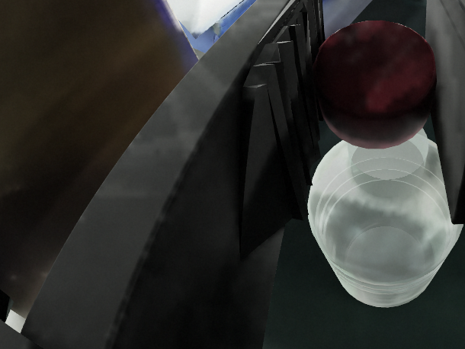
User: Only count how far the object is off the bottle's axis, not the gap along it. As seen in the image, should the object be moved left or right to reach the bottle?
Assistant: Right
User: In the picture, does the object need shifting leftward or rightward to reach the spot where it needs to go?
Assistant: It needs shifting rightward.
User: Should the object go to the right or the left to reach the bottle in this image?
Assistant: The right
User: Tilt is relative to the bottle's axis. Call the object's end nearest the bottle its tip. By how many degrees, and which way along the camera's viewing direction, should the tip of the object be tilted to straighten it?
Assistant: 8° toward the camera
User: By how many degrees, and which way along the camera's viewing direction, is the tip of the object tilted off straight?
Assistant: 8° away from the camera
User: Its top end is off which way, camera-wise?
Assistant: Toward the camera.
